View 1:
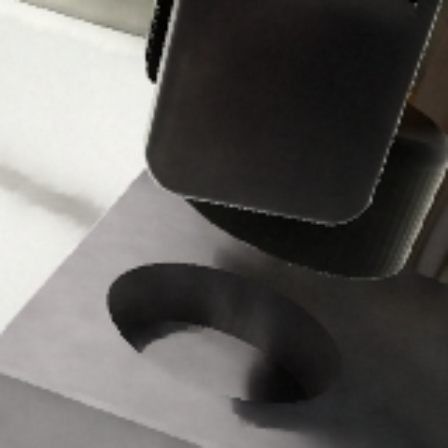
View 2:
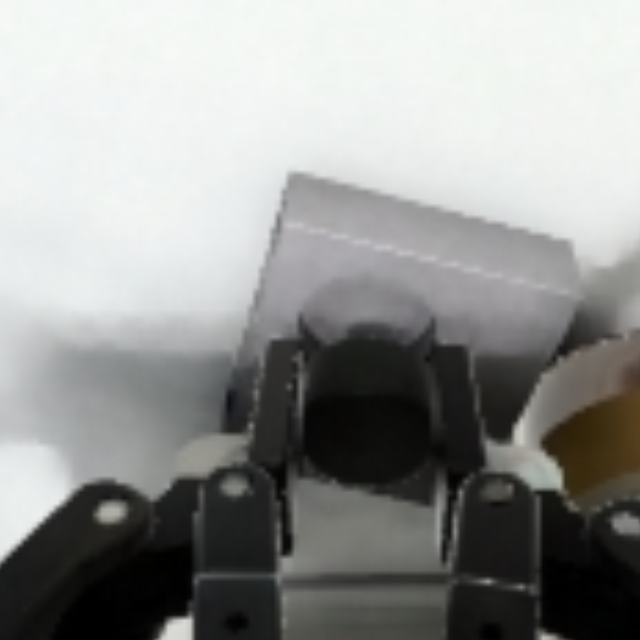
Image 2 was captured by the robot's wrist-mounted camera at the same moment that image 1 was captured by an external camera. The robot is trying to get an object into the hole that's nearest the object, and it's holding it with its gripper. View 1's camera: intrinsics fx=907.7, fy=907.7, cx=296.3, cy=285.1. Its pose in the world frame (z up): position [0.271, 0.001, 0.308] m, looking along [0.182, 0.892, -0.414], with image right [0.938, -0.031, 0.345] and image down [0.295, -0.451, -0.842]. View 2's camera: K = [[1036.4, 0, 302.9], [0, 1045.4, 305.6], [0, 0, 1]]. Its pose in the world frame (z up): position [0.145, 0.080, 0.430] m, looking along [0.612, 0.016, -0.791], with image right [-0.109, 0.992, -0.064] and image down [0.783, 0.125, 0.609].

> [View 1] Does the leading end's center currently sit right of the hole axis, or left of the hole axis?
Right
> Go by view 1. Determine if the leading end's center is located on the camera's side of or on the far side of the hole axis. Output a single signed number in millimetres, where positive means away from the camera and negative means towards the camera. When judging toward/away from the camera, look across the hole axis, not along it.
1
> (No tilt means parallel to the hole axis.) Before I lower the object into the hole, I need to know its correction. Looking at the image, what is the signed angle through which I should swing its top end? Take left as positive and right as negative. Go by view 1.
2°
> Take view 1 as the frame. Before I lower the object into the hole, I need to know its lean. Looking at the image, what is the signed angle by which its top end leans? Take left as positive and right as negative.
-2°
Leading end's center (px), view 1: (289, 213)
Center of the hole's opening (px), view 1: (227, 326)
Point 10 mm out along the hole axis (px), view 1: (254, 256)
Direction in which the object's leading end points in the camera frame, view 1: [-0.38, 0.84, 0.40]
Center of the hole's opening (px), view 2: (366, 330)
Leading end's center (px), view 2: (366, 389)
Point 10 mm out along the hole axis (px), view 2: (365, 361)
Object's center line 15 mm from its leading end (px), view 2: (365, 443)
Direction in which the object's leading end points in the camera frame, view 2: [0.06, -0.64, 0.77]
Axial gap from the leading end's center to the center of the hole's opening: 16 mm
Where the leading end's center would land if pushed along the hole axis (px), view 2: (367, 338)
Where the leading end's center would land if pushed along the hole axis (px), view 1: (244, 328)
